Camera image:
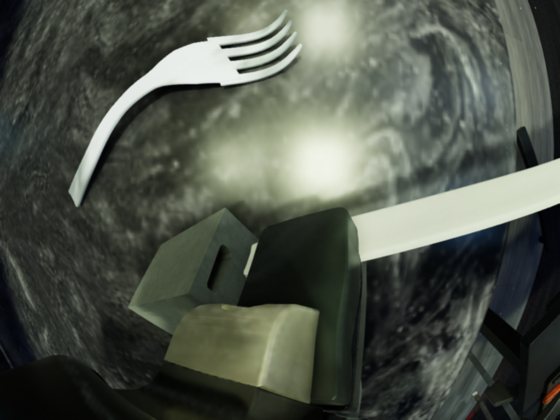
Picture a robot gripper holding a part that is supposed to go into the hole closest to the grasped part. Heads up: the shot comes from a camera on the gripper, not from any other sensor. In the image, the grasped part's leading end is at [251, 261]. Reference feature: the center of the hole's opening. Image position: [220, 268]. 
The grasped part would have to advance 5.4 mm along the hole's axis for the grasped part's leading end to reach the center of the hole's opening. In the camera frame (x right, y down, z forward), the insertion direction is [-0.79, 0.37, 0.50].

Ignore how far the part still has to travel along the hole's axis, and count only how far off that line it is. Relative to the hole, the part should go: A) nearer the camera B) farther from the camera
A
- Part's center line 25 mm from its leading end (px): [343, 243]
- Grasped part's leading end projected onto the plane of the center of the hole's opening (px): [237, 266]
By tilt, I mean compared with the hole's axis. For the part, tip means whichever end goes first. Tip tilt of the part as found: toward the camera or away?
As found, the tip is tilted 3° toward the camera.
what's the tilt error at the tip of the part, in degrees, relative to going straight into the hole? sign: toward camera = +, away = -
+3°
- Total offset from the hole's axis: 6 mm
